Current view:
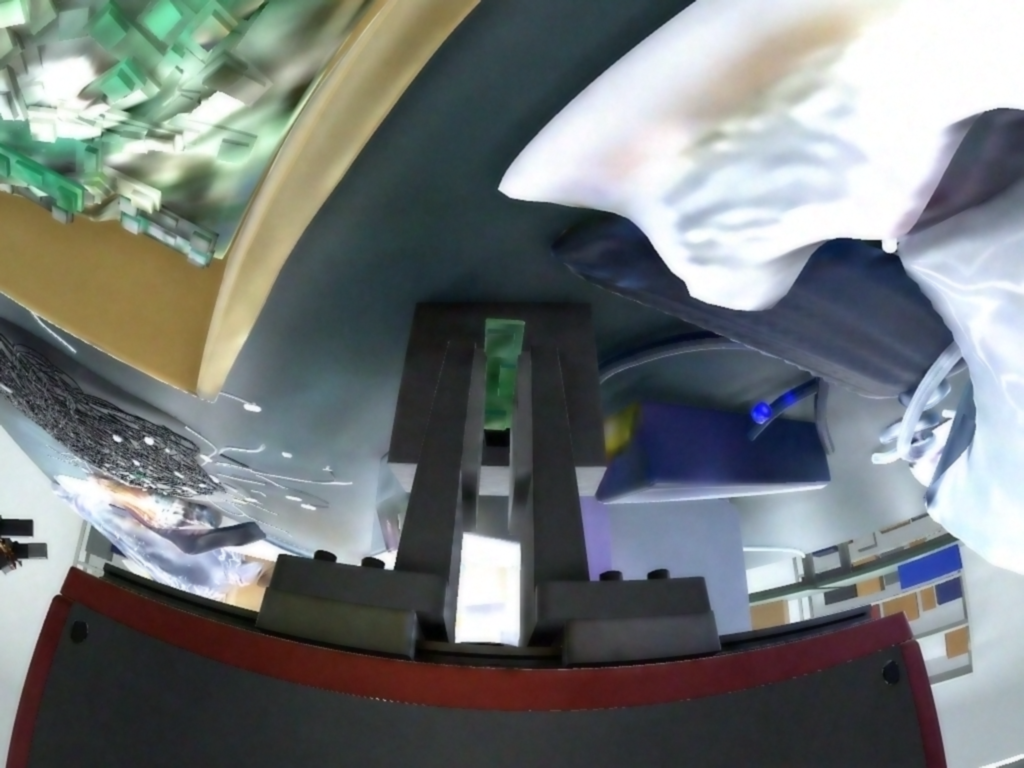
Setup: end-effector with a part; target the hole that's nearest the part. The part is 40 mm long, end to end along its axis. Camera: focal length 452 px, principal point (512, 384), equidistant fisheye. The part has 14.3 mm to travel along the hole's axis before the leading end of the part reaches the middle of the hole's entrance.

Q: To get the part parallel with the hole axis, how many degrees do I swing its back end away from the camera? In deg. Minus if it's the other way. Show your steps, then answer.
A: If it were straight, the part would be seen about 27° from end-on
It's seen about 36° from end-on
Its back end leans 36 - 27 = 9° away from the camera, so its leading end points towards the camera
=> -9
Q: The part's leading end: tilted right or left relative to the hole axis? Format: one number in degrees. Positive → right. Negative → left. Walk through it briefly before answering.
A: Leading end at (497, 428)
30 mm back along its center line: (502, 354)
If it were straight, that would be at (491, 369)
The difference has a component of 12.6 px right
At about 4.21 px/mm, that's 12.6 / 4.21 = 3.0 mm
Its back end leans asin(3.0 / 30) = 6° that way, so its leading end points left
=> -6
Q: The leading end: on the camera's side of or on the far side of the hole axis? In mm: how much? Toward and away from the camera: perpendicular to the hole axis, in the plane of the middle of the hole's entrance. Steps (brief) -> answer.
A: Leading end at (497, 428), hole at (499, 439)
Gap along the axis ≈ 14.3 mm
Pushed straight in, it lands at (499, 448)
Its miss has a component of 9.3 px towards the camera
Scale that way ≈ 2.81 px/mm
Offset = 9.3 / 2.81 = 3.3 mm
=> Camera's side, 3.3 mm
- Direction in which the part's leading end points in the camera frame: [-0.07, 0.66, 0.75]
